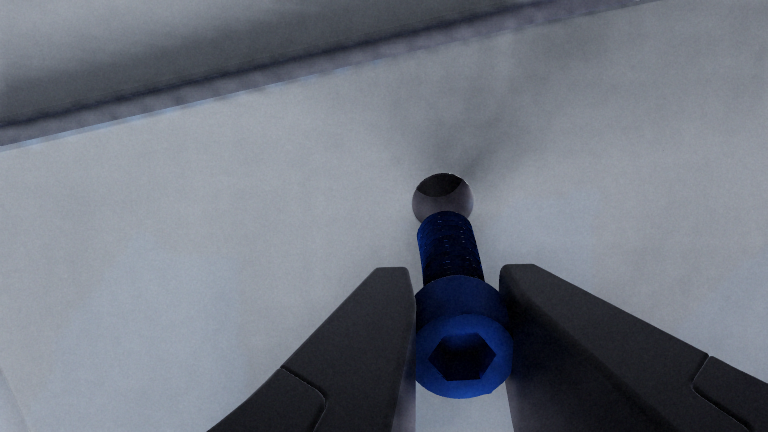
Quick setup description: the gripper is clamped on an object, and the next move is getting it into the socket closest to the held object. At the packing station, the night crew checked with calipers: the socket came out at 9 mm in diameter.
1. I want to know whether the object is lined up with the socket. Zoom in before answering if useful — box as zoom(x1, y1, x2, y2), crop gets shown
zoom(310, 152, 590, 432)
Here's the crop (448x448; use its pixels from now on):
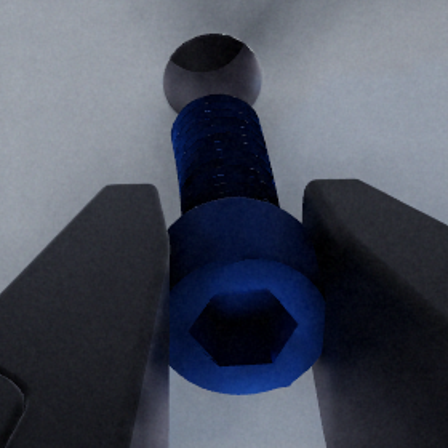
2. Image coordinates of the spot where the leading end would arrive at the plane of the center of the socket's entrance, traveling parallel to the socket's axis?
(209, 97)
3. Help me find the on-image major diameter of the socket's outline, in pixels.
97 px
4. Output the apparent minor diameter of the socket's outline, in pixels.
90 px
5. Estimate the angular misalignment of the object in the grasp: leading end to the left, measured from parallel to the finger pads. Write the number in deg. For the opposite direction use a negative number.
-2
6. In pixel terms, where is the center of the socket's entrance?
(212, 80)
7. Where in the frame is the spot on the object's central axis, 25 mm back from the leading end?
(240, 301)
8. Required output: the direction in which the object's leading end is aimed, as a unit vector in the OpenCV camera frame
[-0.01, -0.48, 0.88]
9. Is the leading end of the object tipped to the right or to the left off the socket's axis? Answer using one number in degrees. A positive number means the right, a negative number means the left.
1
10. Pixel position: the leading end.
(215, 130)
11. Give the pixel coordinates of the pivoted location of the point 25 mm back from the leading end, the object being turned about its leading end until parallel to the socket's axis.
(242, 266)
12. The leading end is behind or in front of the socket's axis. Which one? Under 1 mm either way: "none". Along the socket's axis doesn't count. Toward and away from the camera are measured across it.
behind
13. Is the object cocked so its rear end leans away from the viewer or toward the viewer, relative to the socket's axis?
away
